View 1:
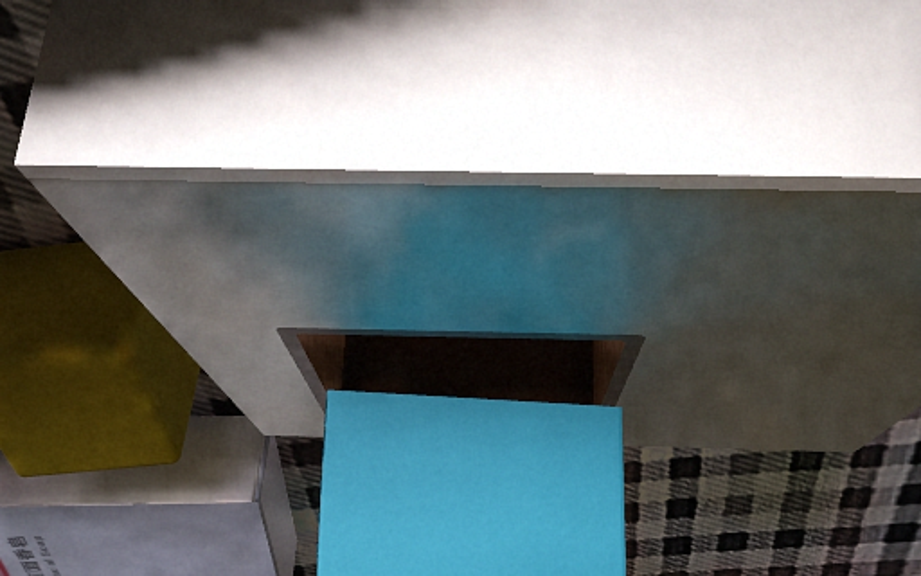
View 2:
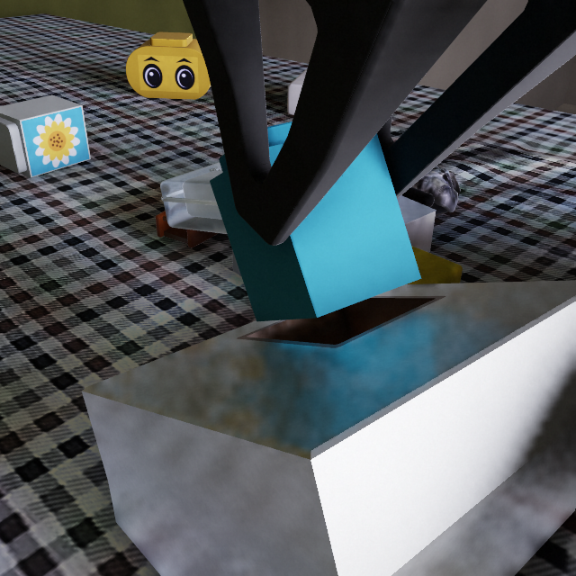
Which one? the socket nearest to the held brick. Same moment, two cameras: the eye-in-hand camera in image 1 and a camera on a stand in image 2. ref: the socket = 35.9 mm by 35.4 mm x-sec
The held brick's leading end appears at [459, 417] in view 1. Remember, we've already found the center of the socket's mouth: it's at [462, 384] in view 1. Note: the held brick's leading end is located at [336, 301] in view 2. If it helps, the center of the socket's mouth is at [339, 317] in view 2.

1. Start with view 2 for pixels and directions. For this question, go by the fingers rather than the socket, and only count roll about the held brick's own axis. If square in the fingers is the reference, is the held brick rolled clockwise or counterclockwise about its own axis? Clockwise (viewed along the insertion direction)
clockwise
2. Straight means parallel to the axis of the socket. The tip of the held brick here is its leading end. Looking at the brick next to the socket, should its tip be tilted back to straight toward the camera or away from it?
Its tip should be tilted back away from the camera.
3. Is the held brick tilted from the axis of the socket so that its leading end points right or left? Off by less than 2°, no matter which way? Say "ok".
right
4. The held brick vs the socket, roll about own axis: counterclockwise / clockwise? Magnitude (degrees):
8° clockwise
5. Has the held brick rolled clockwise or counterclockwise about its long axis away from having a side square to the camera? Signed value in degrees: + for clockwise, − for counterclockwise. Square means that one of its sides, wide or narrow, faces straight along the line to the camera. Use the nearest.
-32
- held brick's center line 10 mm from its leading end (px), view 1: [456, 502]
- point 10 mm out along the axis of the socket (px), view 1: [459, 465]
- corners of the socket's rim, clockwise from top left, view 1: [290, 332], [625, 340], [597, 424], [340, 417]
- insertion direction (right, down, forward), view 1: [0.04, -0.93, 0.37]
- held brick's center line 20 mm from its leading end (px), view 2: [313, 225]
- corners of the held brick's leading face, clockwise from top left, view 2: [254, 323], [350, 287], [424, 277], [317, 319]
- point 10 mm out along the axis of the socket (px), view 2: [330, 279]
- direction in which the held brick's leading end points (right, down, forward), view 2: [0.29, 0.95, 0.07]
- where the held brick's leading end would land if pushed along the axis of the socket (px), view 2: [339, 317]
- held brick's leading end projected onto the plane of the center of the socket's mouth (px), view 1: [460, 384]
